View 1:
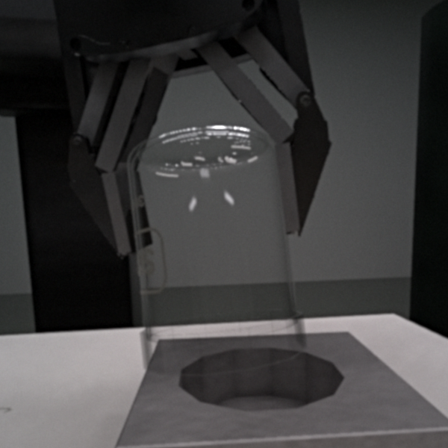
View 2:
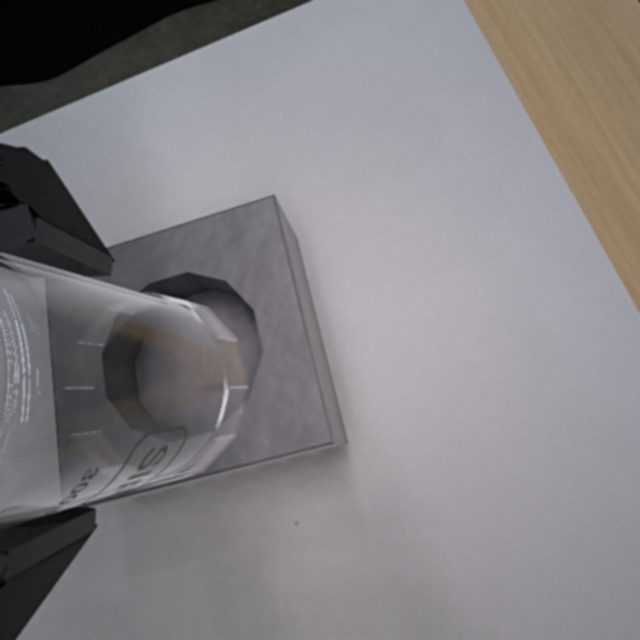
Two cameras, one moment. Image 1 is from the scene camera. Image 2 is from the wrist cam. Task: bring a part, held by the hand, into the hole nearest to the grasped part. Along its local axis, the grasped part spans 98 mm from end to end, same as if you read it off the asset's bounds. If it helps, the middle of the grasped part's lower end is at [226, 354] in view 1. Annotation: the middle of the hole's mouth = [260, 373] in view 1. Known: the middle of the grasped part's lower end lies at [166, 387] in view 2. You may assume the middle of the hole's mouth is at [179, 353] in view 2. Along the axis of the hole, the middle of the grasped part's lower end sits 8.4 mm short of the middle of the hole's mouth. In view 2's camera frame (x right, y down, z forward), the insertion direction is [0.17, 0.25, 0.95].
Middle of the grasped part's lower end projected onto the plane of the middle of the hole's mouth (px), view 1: [226, 371]

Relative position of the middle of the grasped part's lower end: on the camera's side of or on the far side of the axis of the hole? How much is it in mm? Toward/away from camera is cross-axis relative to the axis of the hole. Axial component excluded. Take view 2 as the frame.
Camera's side, 4 mm
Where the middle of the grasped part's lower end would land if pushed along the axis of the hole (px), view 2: [175, 389]

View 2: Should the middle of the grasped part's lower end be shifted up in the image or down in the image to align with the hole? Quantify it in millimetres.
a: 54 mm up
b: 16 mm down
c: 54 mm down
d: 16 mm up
d
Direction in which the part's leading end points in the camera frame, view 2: [0.29, 0.13, 0.95]
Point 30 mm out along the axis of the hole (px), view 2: [144, 339]

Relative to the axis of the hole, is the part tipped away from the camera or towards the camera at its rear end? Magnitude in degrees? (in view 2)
Away, 5 deg

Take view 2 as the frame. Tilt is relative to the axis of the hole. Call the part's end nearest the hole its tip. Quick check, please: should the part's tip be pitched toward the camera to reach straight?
No
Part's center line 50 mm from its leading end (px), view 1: [214, 250]

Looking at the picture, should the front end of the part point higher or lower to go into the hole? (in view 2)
lower
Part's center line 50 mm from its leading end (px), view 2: [74, 388]
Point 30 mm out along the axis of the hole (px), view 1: [259, 311]
